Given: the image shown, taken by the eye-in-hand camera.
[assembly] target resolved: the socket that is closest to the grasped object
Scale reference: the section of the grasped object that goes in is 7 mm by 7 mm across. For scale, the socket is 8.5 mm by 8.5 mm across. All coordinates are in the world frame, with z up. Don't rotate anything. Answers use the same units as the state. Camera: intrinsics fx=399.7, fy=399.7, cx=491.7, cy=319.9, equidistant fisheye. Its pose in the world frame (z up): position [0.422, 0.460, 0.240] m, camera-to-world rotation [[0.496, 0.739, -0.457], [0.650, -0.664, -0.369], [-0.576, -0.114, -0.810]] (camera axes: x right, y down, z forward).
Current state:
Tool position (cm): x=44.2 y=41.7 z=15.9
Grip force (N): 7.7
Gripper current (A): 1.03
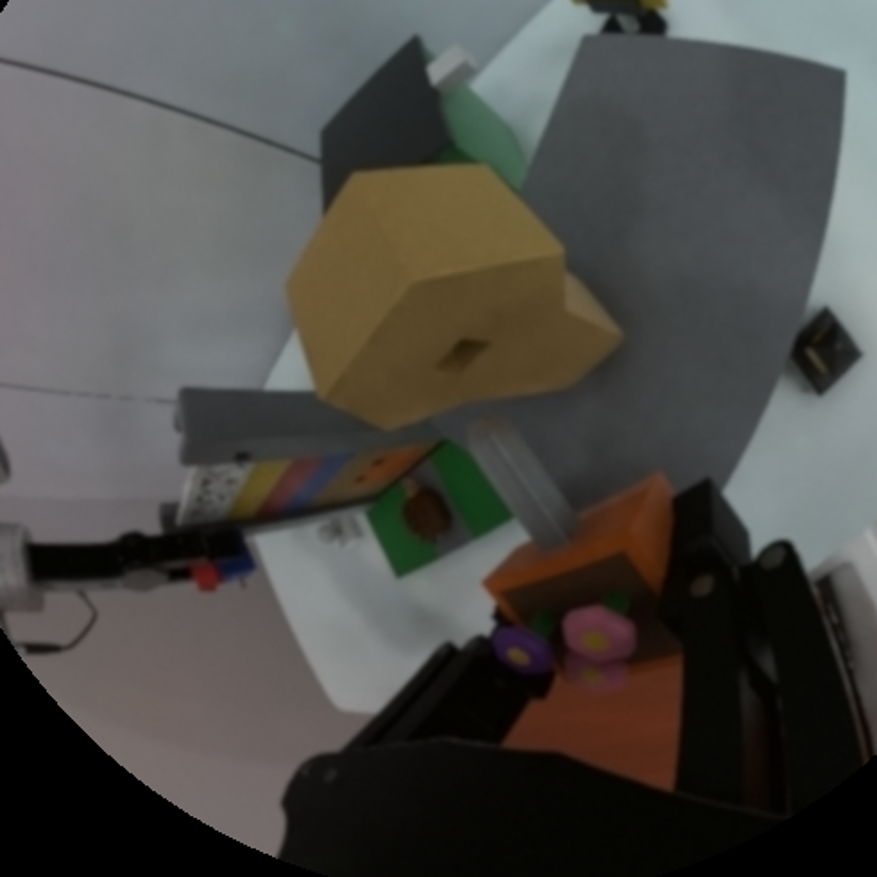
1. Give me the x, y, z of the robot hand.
x=44.2 y=41.7 z=15.9
